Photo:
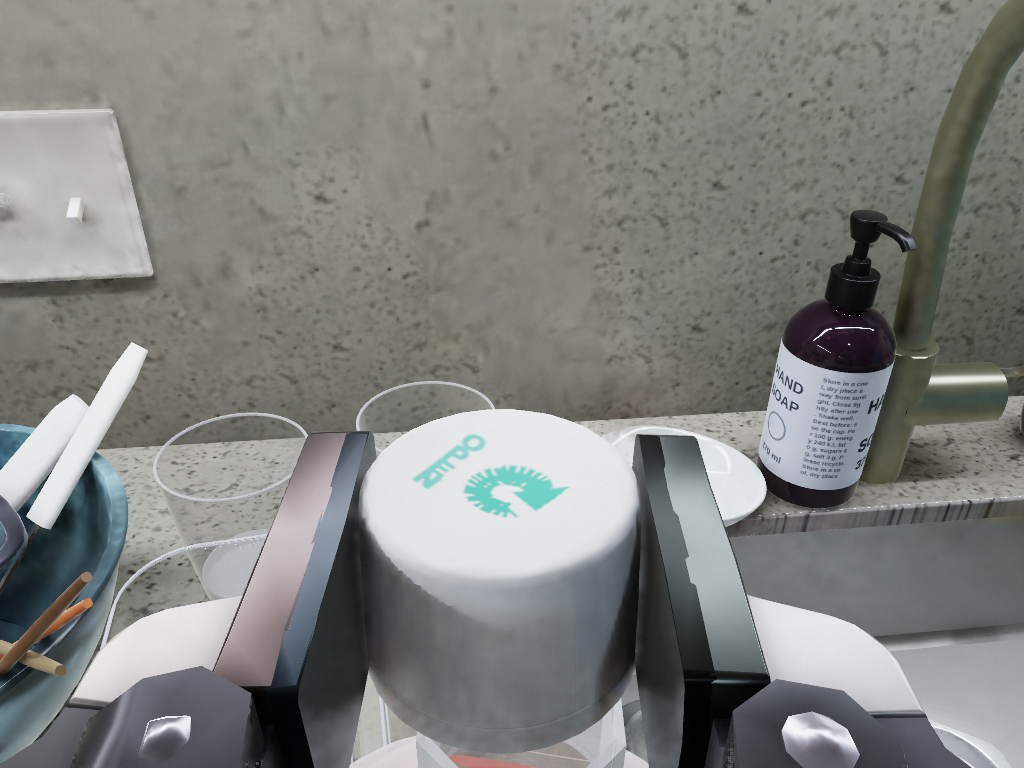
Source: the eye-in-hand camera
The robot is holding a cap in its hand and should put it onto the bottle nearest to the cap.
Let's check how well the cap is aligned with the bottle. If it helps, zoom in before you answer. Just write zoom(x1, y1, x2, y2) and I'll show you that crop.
zoom(270, 338, 700, 768)
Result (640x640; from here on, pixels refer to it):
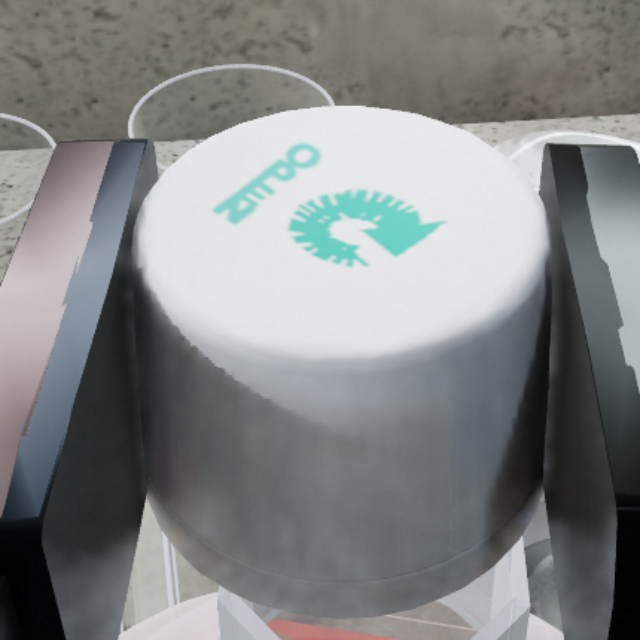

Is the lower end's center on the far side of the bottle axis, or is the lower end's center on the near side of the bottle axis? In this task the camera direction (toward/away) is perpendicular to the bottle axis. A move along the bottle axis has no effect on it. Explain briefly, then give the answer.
Lower end at (345, 439), bottle at (374, 547)
Gap along the axis ≈ 10.9 mm
Pushed straight on, it lands at (344, 527)
Its miss has a component of 19.3 px to the far side
Scale that way ≈ 10.04 px/mm
Offset = 19.3 / 10.04 = 1.9 mm
Final answer: Far side

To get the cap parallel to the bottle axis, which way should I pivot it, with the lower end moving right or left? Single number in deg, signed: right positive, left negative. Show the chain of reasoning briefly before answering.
Lower end at (345, 439)
20 mm back along its center line: (342, 247)
If it were straight, that would be at (346, 248)
The difference has a component of 4.0 px left
At about 13.82 px/mm, that's 4.0 / 13.82 = 0.3 mm
Its top leans asin(0.3 / 20) = 1° that way, so its lower end points right
Final answer: -1

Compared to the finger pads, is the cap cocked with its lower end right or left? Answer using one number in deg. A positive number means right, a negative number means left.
0
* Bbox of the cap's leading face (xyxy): [143, 302, 546, 621]
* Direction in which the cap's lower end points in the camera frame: [0.00, 0.86, 0.52]
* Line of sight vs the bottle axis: 37°
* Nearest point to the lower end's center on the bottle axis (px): (376, 459)
